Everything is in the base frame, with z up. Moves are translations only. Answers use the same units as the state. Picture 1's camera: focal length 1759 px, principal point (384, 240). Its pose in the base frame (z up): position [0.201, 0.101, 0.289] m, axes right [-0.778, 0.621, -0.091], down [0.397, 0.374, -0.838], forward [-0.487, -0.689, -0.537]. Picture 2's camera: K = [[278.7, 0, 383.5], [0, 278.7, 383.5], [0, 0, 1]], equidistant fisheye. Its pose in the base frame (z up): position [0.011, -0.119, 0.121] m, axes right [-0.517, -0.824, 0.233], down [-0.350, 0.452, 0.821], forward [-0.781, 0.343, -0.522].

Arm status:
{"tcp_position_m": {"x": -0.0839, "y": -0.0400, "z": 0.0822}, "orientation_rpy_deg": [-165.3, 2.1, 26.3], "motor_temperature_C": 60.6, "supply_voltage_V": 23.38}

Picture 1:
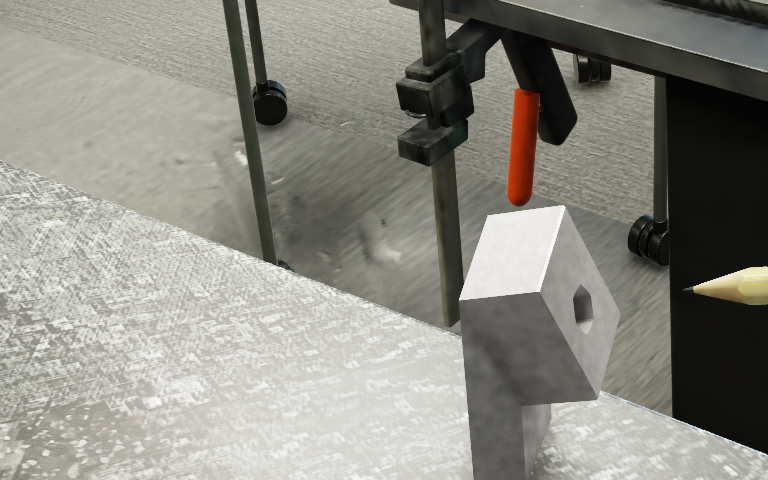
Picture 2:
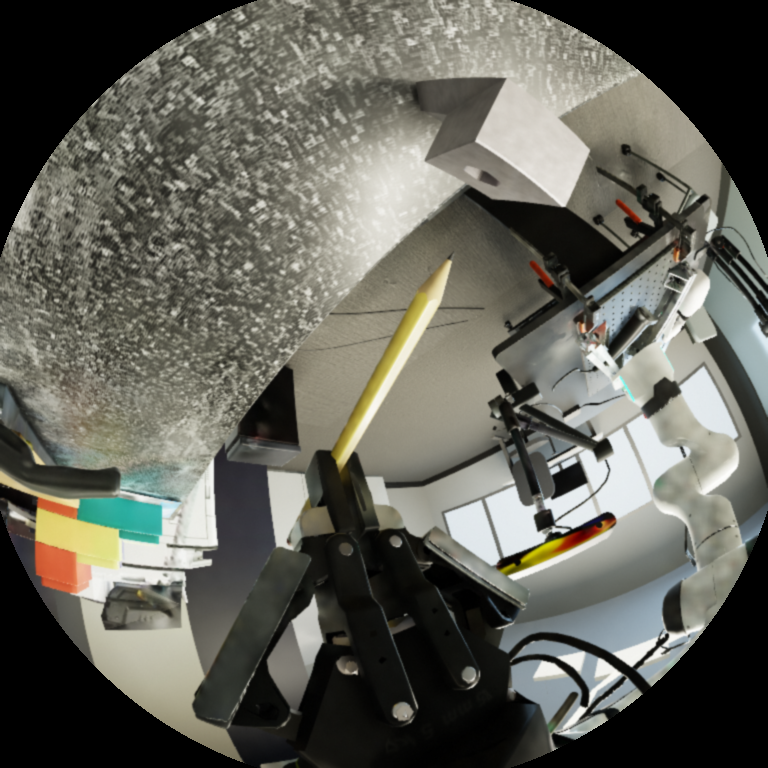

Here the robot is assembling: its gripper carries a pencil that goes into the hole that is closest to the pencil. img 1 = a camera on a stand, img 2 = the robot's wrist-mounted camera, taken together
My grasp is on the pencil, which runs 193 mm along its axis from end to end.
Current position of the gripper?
{"x": -0.0839, "y": -0.0400, "z": 0.0822}
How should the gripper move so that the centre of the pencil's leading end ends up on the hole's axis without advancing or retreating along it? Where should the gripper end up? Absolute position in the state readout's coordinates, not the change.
{"x": -0.0825, "y": -0.0388, "z": 0.0811}
